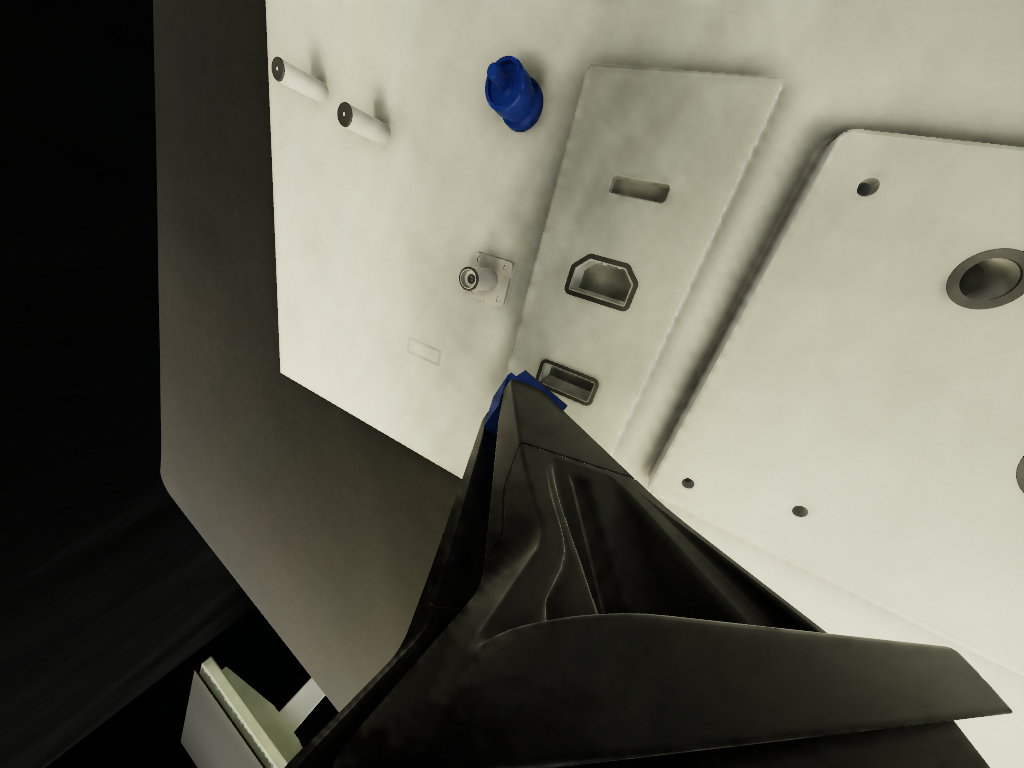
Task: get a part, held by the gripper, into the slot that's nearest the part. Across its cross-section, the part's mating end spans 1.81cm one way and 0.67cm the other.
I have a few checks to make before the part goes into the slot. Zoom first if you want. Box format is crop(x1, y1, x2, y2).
crop(500, 310, 620, 430)
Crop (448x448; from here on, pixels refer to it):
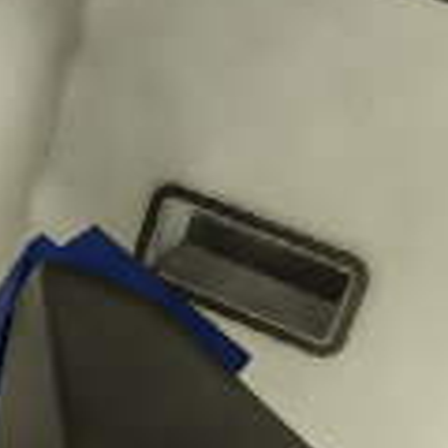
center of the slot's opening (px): [245, 269]
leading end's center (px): [152, 315]
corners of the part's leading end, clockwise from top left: [94, 223], [253, 357], [210, 407], [57, 276]
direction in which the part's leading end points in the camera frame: [0.46, -0.32, 0.83]
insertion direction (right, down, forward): [0.43, -0.26, 0.86]
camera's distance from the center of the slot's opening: 12.2 cm
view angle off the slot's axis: 23°
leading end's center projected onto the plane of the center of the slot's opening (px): [212, 266]
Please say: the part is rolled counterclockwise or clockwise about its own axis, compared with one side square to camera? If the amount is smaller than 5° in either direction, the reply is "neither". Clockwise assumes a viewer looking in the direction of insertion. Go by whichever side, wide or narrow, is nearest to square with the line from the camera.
counterclockwise
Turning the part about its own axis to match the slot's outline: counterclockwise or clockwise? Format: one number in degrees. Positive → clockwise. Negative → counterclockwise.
-18
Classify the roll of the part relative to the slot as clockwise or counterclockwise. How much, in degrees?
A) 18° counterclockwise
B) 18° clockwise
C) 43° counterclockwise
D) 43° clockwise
B
